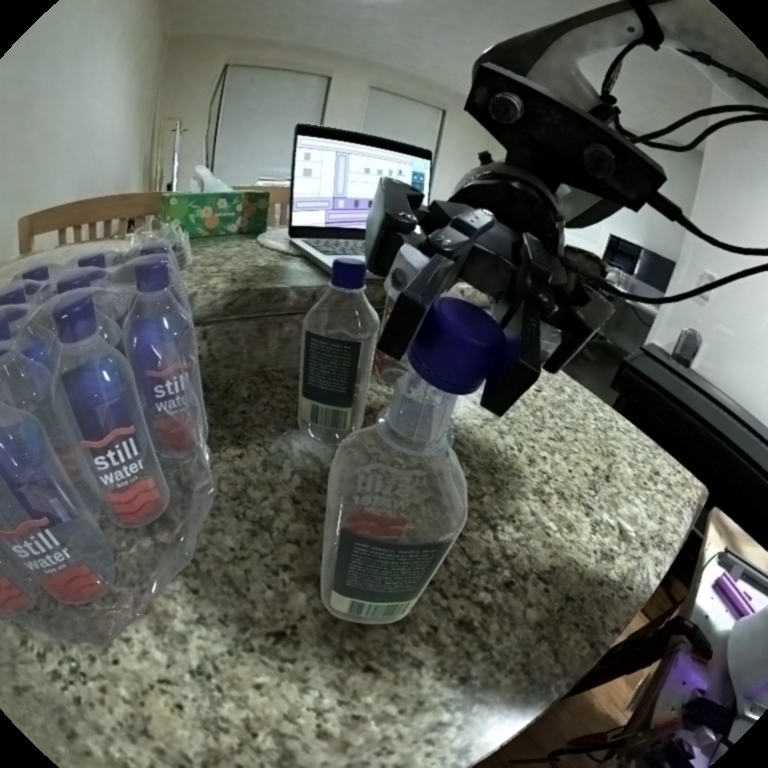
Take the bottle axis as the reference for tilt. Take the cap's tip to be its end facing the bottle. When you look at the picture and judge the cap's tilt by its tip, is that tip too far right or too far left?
The tip is too far left.
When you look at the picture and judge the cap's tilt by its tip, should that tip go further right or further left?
The tip should go further right.
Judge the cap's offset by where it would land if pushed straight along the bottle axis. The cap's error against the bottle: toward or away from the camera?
Toward
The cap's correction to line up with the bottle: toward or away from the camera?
Away
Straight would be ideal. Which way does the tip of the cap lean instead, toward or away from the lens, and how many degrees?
Away from the lens, 8°
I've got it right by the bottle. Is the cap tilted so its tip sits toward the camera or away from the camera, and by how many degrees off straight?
Tip away from the camera, 8°
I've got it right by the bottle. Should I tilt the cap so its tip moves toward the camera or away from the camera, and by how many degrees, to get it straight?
Tip toward the camera, 8°
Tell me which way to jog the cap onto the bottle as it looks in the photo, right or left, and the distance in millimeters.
Left, 3.9 millimeters
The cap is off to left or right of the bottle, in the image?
Right
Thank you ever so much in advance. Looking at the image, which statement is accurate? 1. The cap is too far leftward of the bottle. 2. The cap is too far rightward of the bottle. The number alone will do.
2
